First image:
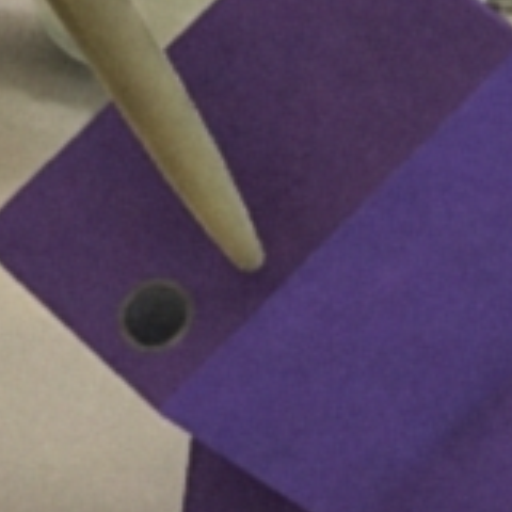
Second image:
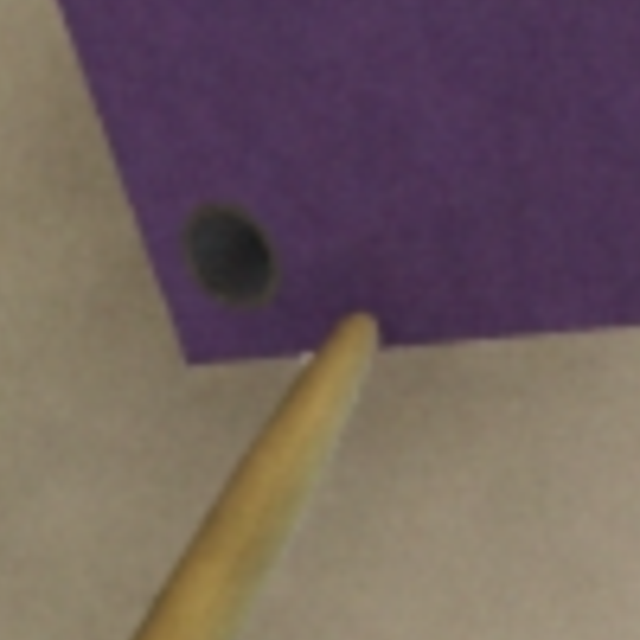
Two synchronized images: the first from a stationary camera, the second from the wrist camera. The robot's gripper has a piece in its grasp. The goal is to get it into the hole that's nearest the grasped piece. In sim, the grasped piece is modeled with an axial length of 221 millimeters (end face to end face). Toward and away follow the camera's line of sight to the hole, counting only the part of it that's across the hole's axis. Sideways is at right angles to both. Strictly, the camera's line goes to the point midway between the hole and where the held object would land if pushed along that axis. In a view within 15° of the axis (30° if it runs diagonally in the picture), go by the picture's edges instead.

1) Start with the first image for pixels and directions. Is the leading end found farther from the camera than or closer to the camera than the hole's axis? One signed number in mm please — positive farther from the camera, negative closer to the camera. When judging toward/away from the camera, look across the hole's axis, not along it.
-4.4
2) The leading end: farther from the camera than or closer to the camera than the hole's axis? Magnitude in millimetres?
4.4 mm closer
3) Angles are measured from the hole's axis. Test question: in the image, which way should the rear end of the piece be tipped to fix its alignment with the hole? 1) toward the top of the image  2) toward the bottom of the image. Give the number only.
2
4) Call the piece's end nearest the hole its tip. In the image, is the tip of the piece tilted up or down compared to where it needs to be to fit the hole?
down
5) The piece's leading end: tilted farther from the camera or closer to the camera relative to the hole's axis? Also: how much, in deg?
9 degrees farther
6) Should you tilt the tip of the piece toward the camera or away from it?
toward
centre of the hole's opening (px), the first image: x=155, y=315
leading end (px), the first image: x=250, y=260
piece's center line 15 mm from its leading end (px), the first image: x=195, y=169
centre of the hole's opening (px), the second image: x=230, y=256
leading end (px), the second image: x=362, y=325
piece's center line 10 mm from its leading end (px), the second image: x=303, y=432
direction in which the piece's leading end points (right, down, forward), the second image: [0.27, -0.53, 0.80]
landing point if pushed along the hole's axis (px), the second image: x=379, y=310
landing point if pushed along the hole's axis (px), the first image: x=261, y=270
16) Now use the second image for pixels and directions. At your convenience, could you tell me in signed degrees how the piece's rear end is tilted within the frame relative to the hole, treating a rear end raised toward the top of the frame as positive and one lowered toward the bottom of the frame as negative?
-11°
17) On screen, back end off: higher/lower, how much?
Lower, 11°
